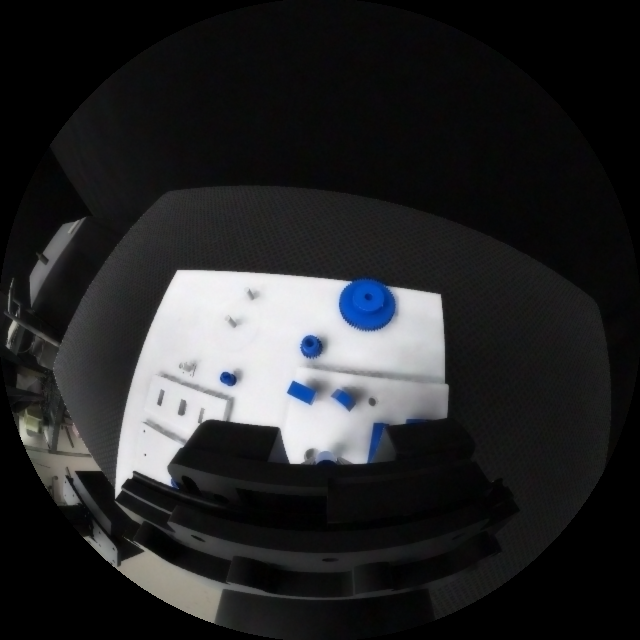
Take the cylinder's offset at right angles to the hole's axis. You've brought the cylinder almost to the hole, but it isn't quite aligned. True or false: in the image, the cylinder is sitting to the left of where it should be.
False
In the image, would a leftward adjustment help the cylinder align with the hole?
Yes
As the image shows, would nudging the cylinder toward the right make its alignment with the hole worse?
Yes
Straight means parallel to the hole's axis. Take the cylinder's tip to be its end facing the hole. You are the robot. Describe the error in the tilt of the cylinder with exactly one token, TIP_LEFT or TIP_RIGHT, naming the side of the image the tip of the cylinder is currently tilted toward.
TIP_LEFT
